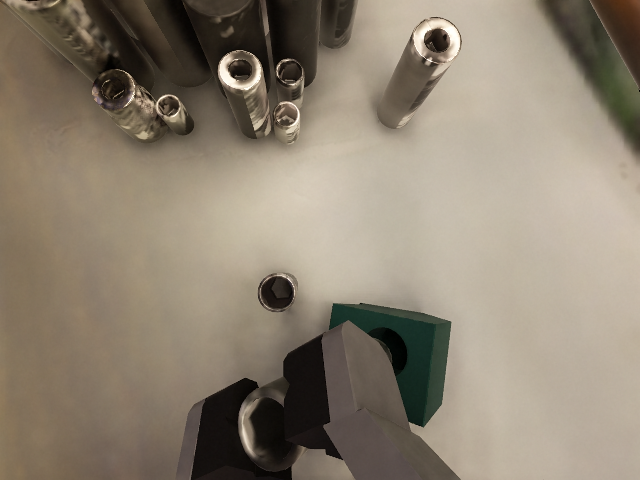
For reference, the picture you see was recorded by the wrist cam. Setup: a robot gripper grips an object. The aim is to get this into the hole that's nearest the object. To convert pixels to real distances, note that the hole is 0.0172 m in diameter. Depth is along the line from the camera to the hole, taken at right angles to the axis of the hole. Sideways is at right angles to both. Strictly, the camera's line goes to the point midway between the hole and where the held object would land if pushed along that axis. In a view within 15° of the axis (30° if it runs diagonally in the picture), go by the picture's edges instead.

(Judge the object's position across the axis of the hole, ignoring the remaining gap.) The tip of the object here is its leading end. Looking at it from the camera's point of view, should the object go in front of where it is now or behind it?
front

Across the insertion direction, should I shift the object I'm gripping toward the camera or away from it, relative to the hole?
I should shift it toward the camera.

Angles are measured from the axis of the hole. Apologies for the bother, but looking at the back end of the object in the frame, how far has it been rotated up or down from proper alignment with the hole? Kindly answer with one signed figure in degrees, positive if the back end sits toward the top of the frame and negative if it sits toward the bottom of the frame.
-5°

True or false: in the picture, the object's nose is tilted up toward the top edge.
True

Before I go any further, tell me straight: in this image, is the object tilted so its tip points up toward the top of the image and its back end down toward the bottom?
Yes

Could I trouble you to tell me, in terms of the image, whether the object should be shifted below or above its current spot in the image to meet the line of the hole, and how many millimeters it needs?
Above, 1 mm

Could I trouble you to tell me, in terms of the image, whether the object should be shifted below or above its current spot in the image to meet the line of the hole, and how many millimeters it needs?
Above, 1 mm

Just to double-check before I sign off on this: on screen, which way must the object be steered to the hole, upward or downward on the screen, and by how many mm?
Upward, 1 mm
